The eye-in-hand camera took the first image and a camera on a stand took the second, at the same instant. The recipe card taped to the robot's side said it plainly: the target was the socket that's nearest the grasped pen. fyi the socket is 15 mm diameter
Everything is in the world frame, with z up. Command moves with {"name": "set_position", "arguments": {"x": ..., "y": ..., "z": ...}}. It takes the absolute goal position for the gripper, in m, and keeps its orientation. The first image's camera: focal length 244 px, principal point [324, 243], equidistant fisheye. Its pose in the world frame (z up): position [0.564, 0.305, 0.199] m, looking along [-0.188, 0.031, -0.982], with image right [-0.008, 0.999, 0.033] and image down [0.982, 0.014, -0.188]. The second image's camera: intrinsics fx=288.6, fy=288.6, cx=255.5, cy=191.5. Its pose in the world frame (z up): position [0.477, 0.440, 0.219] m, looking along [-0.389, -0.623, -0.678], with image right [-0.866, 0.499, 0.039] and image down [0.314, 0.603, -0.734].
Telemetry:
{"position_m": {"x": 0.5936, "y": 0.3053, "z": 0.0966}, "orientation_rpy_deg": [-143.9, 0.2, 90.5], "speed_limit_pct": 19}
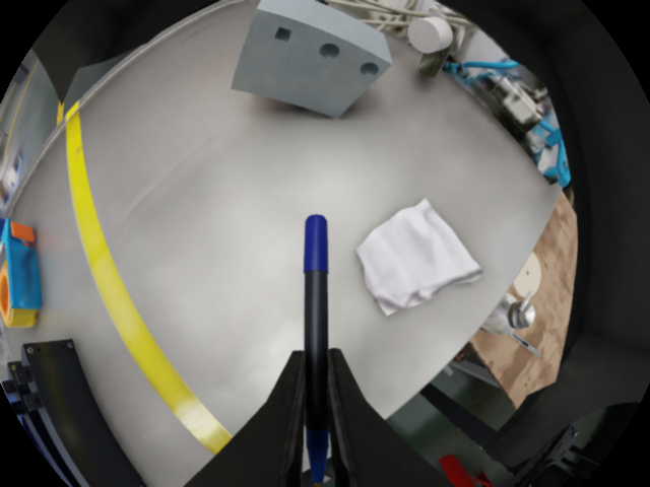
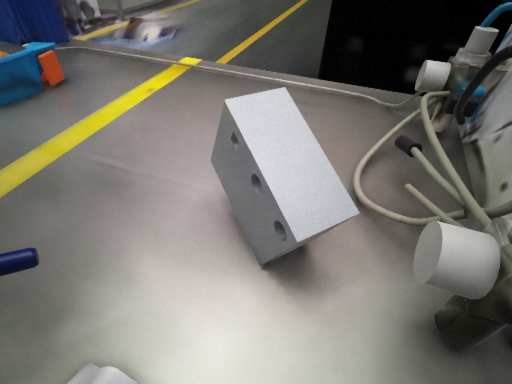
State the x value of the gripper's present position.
0.5936 m

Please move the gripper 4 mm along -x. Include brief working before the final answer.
Now at {"x": 0.5936, "y": 0.3053, "z": 0.0966}
Move by {"x": -0.0040, "y": 0.0000, "z": 0.0000}
x: 0.5936 - 0.0040 = 0.5896
y: 0.3053 + 0.0000 = 0.3053
z: 0.0966 + 0.0000 = 0.0966
Final answer: {"name": "set_position", "arguments": {"x": 0.5896, "y": 0.3053, "z": 0.0966}}
